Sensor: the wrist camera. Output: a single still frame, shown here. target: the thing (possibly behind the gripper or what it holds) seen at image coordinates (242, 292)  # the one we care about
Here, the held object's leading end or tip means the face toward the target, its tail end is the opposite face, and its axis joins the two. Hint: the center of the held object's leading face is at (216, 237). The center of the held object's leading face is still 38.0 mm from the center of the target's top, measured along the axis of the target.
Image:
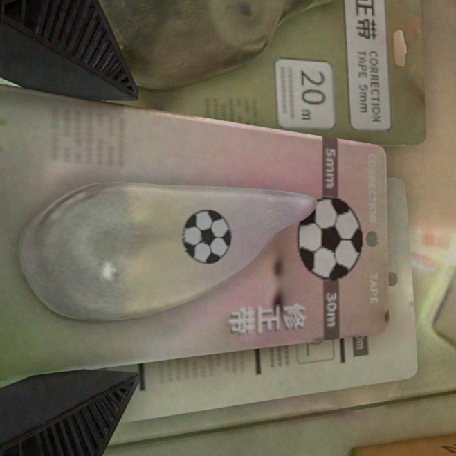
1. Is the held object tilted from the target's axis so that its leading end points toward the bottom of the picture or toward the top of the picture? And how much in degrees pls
1.2° up
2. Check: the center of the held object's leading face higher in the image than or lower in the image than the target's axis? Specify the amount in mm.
21.5 mm higher
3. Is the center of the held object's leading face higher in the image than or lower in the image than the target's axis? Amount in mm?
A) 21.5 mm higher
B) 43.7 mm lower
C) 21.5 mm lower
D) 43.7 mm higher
A
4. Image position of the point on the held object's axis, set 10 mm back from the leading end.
(231, 237)
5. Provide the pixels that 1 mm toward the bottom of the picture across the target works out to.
2.4
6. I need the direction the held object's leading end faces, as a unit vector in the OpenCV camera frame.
[-0.67, -0.02, 0.74]
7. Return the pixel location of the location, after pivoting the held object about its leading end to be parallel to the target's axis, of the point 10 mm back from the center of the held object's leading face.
(222, 236)
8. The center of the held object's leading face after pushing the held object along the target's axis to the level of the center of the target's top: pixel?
(197, 239)
